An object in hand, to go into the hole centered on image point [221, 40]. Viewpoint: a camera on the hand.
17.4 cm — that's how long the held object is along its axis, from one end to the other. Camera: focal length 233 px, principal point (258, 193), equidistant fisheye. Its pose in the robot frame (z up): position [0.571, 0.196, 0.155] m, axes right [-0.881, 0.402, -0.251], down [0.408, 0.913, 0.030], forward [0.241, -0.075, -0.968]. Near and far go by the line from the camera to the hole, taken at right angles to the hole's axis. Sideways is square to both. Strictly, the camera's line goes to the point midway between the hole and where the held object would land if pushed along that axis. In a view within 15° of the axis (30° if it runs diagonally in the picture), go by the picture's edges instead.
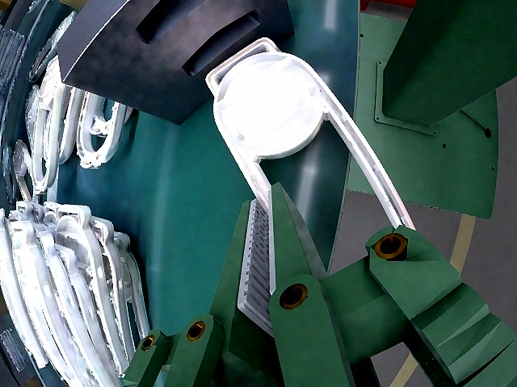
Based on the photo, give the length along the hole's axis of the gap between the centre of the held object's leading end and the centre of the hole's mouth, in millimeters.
7.3 mm
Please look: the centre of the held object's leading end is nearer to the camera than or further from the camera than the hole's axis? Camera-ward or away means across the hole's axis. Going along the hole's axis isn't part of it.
Further
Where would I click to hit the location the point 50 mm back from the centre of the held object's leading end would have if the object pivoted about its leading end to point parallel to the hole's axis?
(284, 112)
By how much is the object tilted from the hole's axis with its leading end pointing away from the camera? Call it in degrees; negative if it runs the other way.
+4.1
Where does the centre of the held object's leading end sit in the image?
(236, 59)
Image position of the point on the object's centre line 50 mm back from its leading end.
(277, 115)
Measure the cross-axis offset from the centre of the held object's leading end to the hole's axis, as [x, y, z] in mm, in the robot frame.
[0.0, 0.0, 15.5]
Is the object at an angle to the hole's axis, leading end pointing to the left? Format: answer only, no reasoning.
No
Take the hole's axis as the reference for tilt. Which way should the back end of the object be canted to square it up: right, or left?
It should be canted right.
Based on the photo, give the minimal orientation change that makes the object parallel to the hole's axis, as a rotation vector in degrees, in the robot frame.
[-4, -1, 5]
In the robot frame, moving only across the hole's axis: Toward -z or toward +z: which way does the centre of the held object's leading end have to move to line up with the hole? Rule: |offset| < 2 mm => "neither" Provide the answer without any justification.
+z
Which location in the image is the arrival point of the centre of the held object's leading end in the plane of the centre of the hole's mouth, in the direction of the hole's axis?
(231, 52)
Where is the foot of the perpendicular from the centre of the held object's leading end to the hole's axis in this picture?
(228, 47)
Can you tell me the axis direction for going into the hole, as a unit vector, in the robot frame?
[0.20, -0.98, 0.00]
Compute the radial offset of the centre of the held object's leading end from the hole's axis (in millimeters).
15.5 mm
